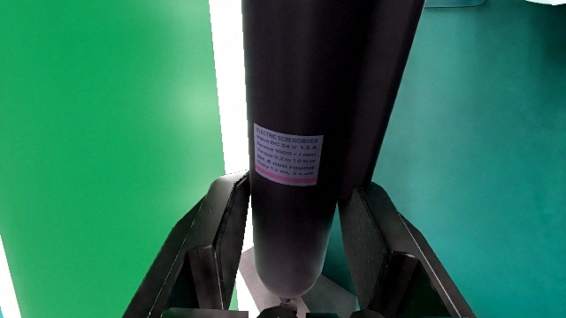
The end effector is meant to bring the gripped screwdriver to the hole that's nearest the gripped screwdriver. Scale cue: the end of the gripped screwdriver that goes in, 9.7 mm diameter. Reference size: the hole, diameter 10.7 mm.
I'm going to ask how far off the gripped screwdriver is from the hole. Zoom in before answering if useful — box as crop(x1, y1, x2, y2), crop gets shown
crop(230, 218, 330, 318)
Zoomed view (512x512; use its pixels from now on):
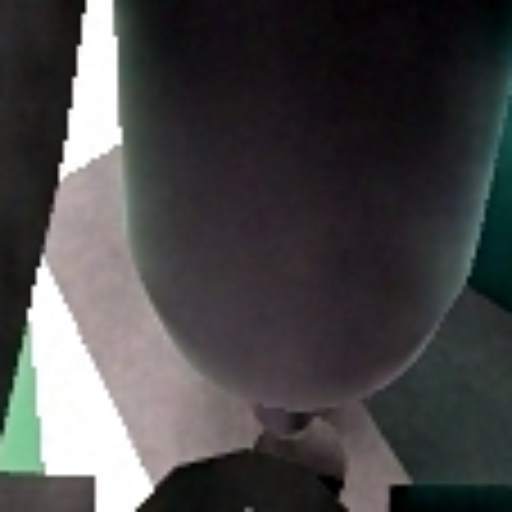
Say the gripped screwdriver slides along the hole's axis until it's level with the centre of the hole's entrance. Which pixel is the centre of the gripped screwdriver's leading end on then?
(286, 401)
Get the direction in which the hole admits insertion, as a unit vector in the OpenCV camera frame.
[0.14, 0.77, 0.62]
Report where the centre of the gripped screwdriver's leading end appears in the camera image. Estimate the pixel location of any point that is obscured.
(284, 396)
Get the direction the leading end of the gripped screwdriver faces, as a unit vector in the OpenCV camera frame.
[-0.04, 0.83, 0.56]
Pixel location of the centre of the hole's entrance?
(298, 465)
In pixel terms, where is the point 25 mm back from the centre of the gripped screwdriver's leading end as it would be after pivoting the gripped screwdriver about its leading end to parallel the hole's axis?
(251, 288)
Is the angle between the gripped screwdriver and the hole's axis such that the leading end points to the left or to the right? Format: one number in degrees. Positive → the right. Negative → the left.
-11.1
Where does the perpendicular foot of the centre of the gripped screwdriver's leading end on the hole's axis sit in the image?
(296, 460)
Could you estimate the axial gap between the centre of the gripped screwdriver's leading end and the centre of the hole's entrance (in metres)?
0.001
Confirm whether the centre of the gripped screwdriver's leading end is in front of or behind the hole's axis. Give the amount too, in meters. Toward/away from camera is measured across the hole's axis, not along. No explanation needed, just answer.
0.007 m behind
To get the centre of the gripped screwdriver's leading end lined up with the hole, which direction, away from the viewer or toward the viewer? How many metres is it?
0.007 m toward
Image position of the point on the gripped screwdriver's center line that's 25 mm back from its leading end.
(295, 268)
